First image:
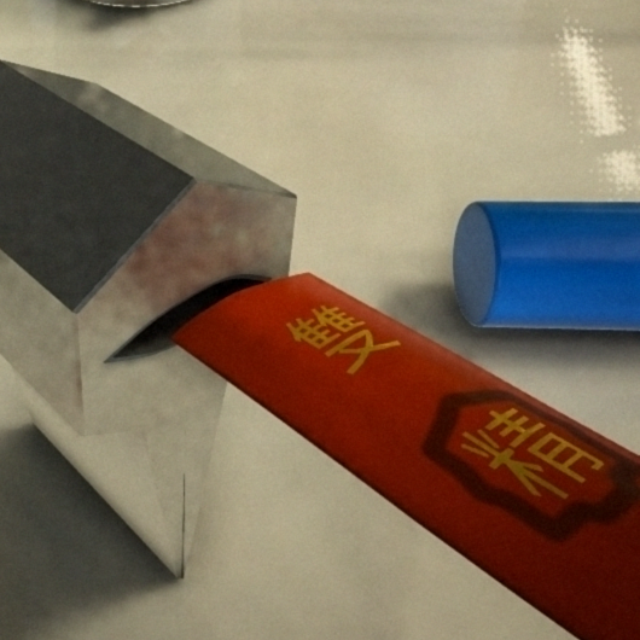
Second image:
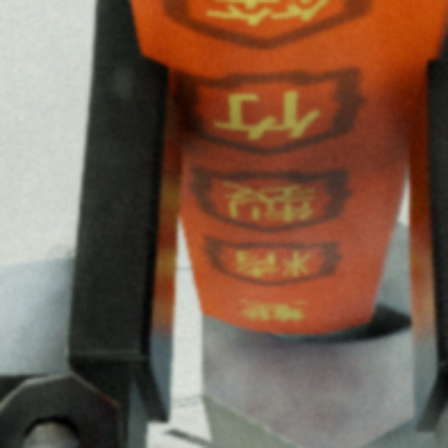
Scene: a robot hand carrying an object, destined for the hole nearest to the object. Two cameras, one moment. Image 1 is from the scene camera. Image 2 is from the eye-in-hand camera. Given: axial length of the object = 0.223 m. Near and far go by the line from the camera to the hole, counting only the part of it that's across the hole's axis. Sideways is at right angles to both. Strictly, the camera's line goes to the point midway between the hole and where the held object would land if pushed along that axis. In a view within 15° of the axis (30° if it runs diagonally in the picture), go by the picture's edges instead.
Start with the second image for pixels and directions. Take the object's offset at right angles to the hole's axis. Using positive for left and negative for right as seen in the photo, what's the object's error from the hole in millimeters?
+7 mm
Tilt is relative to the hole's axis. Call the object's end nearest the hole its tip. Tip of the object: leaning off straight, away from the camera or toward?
Away
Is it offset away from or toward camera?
Toward
